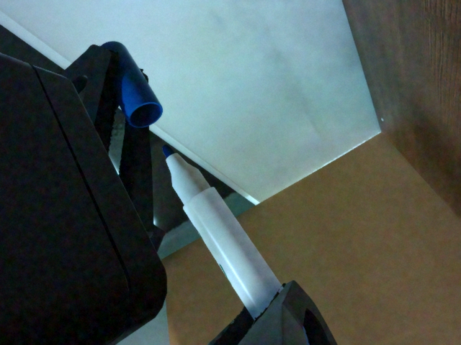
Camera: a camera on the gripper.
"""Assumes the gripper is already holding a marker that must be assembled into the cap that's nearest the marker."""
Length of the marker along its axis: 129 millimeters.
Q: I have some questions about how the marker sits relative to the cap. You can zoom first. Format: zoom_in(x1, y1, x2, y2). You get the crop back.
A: zoom_in(100, 70, 230, 200)
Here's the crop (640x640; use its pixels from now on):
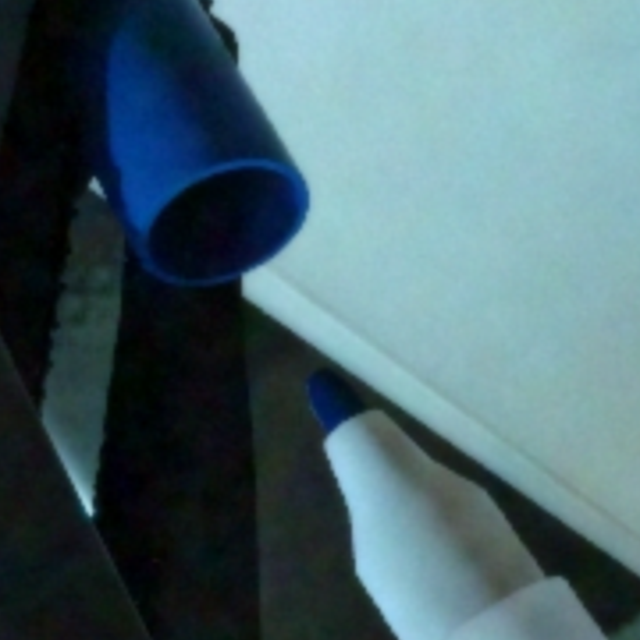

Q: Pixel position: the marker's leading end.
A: [314, 371]

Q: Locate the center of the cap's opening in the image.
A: [225, 224]

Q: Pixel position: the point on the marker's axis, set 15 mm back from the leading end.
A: [406, 509]

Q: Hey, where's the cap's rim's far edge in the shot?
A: [249, 266]

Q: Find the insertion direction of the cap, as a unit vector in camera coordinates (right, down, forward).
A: [-0.50, -0.80, 0.34]

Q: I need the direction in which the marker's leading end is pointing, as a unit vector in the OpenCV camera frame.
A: [-0.56, -0.80, 0.20]

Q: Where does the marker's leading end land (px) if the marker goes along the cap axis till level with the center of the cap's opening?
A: [259, 272]

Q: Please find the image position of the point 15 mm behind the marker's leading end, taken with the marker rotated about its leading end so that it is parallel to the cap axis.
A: [391, 508]

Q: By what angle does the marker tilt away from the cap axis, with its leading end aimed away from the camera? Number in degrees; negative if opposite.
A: -8

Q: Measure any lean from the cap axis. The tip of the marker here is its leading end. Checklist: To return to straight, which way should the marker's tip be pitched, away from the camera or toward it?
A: The tip should be pitched 8° away from the camera.

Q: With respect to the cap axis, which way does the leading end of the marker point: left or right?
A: left

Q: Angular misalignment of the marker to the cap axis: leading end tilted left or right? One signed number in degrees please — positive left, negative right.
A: 4

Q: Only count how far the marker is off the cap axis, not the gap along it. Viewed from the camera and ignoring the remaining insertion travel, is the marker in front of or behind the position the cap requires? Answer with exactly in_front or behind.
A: behind

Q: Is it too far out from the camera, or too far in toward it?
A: Too far out from the camera, 8 mm.
